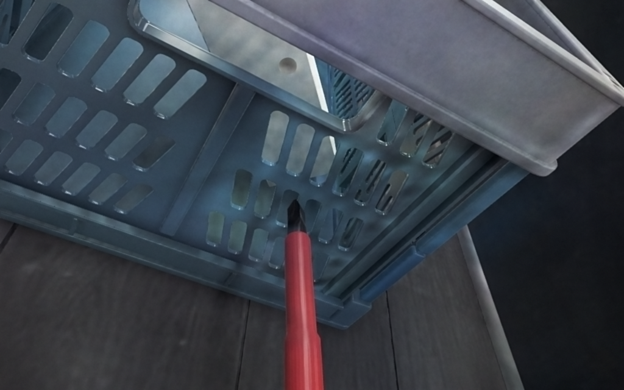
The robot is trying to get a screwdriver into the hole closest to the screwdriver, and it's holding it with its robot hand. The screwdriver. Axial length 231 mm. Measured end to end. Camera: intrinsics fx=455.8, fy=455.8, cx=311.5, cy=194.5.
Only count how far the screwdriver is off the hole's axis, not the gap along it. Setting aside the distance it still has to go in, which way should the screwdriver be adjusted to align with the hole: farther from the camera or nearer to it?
Farther
